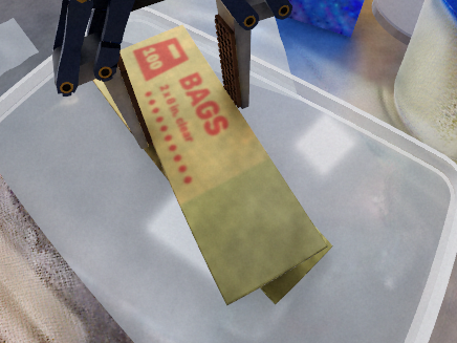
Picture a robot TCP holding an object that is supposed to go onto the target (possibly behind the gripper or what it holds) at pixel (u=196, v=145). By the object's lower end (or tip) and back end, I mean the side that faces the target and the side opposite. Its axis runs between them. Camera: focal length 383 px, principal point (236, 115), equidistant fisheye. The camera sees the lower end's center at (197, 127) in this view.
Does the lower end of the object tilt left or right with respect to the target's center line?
Right
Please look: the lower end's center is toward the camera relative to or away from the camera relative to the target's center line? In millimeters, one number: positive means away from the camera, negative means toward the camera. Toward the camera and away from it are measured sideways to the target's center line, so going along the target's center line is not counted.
2.6
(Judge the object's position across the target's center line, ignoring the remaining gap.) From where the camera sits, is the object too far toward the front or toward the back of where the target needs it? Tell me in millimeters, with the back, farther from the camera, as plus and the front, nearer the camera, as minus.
+2.6 mm
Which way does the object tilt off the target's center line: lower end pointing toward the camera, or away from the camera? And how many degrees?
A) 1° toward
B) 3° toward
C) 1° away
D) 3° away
B
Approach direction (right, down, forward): [-0.09, 0.62, 0.78]
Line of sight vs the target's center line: 34°
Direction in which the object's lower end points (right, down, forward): [0.07, 0.66, 0.75]
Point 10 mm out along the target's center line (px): (196, 135)
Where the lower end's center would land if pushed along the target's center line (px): (197, 142)
